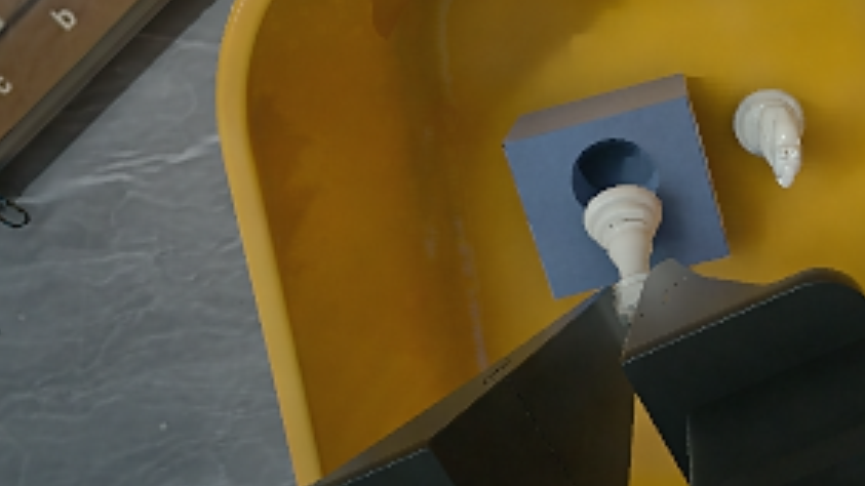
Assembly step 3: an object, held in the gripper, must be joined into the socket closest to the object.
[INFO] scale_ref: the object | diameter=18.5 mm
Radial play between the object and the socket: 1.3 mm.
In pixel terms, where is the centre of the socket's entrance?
(614,180)

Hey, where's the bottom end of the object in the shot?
(622,210)

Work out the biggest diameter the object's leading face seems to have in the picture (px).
78 px

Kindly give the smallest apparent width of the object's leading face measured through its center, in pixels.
51 px

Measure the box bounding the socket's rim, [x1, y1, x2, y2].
[571, 138, 657, 220]

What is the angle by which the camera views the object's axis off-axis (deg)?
50°

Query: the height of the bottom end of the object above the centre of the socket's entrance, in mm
4.8 mm

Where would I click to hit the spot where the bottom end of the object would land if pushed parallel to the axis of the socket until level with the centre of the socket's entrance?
(622,202)

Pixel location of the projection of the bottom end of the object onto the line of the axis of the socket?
(613,187)

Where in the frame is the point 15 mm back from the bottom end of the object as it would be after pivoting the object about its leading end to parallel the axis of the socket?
(619,239)

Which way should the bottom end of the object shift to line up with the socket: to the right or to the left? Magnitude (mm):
left, 2.5 mm

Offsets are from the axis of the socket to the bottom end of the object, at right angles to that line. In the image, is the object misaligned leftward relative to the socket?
No

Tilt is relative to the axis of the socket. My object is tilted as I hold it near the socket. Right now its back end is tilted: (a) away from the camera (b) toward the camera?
a

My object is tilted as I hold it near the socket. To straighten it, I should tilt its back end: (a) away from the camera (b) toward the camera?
b

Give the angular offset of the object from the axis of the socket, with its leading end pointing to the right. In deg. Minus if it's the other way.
-14

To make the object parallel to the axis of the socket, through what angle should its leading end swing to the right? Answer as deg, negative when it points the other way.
14

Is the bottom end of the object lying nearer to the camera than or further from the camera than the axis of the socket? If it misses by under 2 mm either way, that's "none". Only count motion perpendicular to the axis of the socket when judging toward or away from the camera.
further

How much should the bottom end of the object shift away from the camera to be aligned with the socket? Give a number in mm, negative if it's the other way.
-5.5

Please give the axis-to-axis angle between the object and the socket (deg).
27°
